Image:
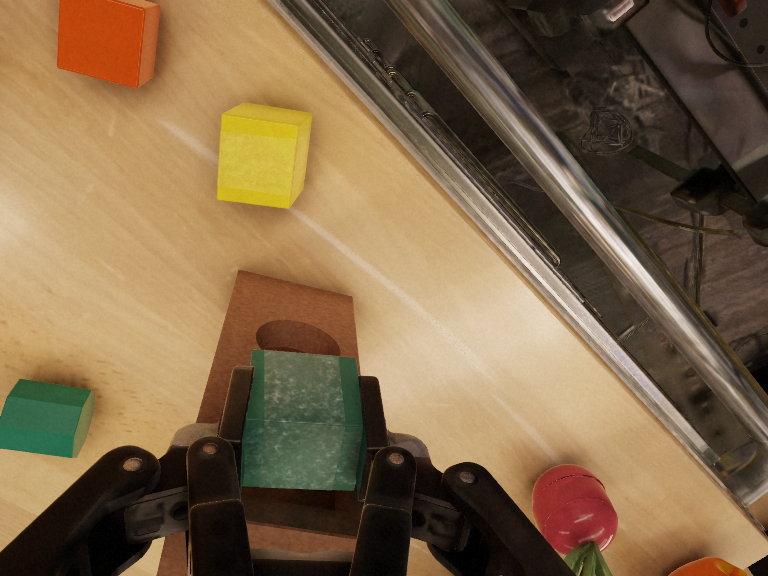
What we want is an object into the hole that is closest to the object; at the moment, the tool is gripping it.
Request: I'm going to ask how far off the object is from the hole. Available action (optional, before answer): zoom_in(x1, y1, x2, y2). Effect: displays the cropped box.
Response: zoom_in(200, 340, 420, 560)
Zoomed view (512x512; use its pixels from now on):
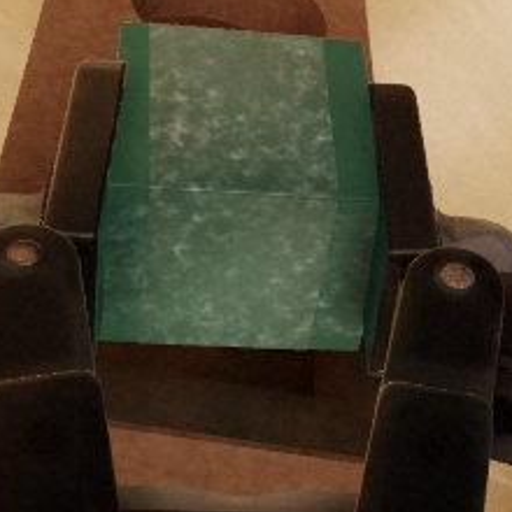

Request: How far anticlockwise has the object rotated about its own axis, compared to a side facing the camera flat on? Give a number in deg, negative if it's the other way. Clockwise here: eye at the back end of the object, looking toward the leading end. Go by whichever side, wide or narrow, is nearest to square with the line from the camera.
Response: 6

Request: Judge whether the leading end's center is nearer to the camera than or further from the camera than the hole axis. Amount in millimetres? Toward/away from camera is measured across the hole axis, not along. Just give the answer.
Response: Nearer, 2.1 mm

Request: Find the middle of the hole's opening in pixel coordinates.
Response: (215, 272)

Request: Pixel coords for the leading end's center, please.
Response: (224, 252)

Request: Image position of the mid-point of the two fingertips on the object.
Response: (242, 122)

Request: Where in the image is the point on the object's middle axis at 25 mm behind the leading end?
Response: (245, 111)

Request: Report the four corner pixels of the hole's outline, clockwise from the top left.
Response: (98, 159), (336, 204), (347, 401), (63, 357)

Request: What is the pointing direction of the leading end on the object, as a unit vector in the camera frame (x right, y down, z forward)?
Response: [-0.18, 0.90, 0.41]

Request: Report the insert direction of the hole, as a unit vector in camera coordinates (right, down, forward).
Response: [-0.31, 0.86, 0.41]

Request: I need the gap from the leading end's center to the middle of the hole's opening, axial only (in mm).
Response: 6.0 mm

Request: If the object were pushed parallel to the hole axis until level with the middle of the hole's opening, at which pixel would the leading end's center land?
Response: (214, 282)

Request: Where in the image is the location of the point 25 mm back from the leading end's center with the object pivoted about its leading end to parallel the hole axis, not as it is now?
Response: (268, 118)
